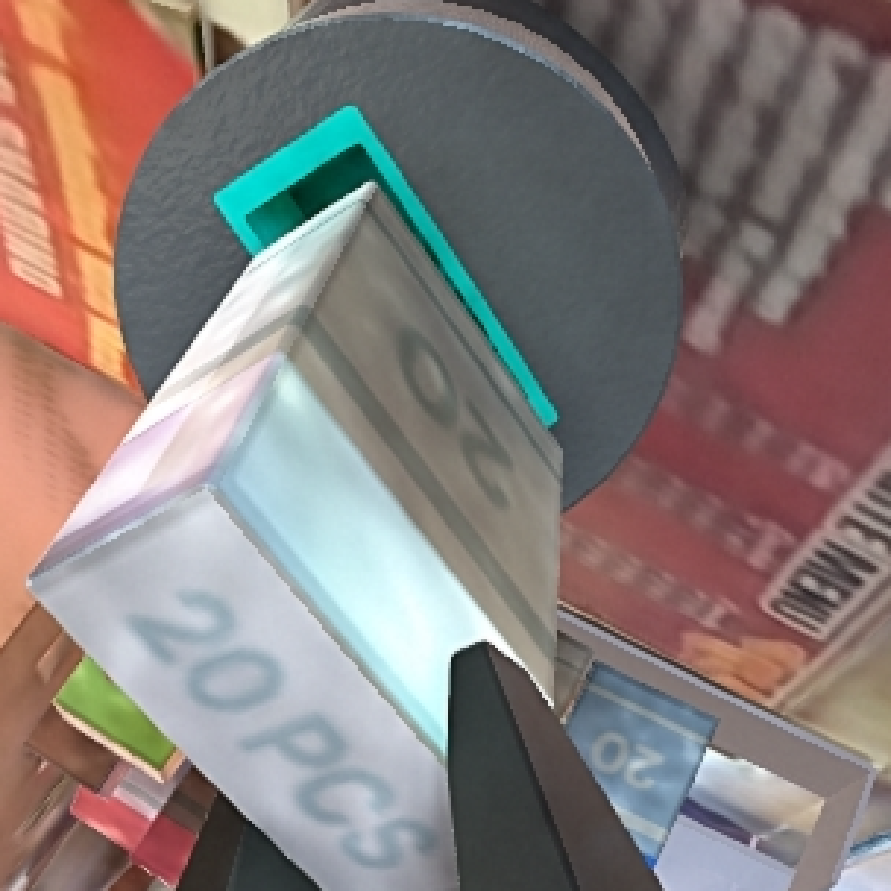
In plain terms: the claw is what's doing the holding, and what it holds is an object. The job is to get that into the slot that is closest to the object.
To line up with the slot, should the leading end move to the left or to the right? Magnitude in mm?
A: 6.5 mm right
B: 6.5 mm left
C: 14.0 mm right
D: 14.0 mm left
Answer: B

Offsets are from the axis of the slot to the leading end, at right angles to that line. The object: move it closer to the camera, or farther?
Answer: Farther

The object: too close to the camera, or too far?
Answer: Too close

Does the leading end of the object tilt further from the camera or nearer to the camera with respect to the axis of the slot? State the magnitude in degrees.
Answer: 3 deg nearer
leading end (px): [412, 355]
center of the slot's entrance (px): [388, 308]
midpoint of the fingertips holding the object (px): [382, 707]
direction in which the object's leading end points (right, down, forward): [0.21, -0.46, 0.86]
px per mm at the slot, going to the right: 5.5
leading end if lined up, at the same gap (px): [368, 360]
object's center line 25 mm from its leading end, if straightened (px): [391, 424]
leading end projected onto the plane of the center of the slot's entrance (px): [428, 304]
